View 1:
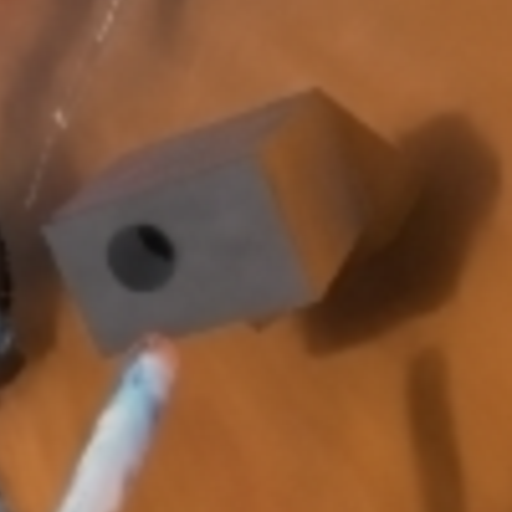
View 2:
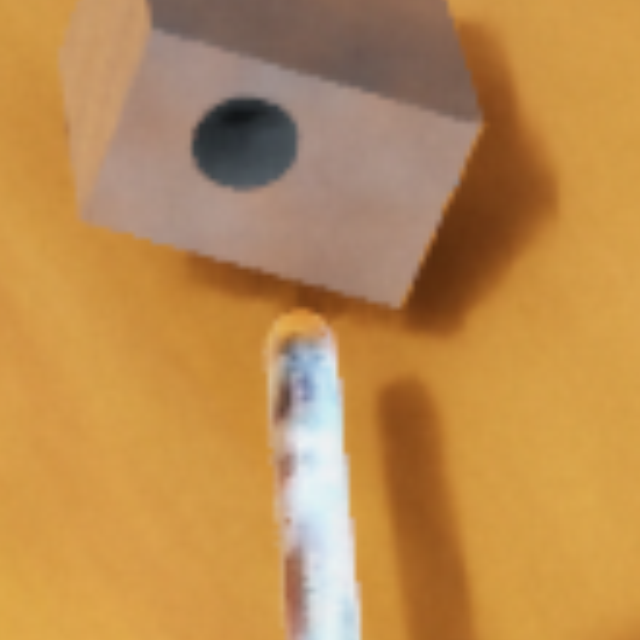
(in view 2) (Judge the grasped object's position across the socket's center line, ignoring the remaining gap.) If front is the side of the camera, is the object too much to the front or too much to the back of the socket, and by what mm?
Too much to the back, 9.5 mm.

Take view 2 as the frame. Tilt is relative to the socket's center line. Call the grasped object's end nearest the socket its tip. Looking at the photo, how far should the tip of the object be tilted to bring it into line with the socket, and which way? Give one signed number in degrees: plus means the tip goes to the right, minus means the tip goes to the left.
-3°

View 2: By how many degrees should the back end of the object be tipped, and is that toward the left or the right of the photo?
3°, toward the right.

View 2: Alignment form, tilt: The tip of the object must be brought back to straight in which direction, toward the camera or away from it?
The tip must be brought back 13° away from the camera.

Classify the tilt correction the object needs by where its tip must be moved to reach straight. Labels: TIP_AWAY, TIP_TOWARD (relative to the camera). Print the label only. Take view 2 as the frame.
TIP_AWAY

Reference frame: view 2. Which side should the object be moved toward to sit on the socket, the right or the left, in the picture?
left
